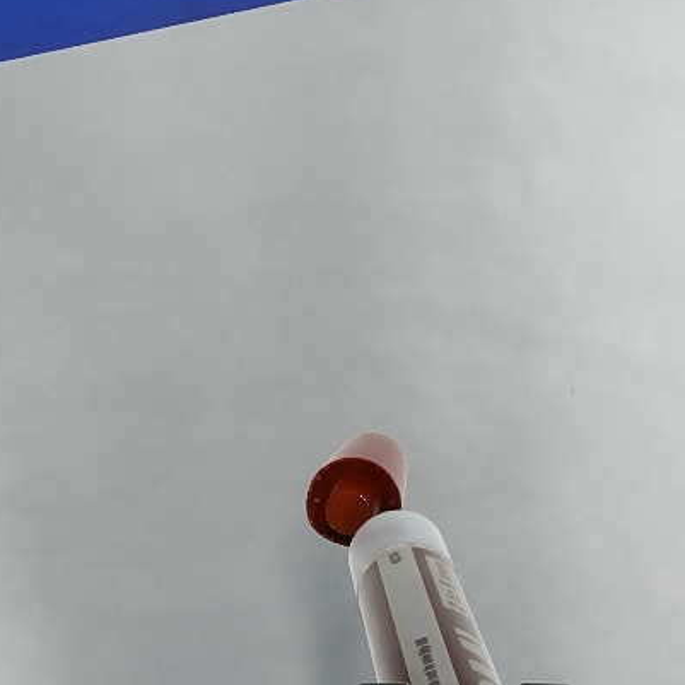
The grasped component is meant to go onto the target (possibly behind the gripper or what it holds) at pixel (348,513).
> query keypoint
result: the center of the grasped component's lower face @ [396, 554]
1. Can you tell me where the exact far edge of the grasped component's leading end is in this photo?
[379, 595]
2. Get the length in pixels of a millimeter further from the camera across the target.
5.0
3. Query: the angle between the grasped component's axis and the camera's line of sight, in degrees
24
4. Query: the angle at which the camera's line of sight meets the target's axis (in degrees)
22
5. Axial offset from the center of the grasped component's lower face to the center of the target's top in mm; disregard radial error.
3.4 mm
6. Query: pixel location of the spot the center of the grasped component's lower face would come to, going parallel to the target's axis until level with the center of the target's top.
[398, 547]
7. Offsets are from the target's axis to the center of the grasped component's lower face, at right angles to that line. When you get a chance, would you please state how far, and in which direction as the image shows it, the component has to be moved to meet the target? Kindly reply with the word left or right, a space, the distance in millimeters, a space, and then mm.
left 11.1 mm
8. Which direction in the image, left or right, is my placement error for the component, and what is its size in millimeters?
Right, 11.1 mm
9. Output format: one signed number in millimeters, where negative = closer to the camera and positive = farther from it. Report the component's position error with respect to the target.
2.6
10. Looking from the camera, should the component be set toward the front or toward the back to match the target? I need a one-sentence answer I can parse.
It should be set toward the front.
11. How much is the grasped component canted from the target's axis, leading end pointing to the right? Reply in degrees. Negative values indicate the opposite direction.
-14
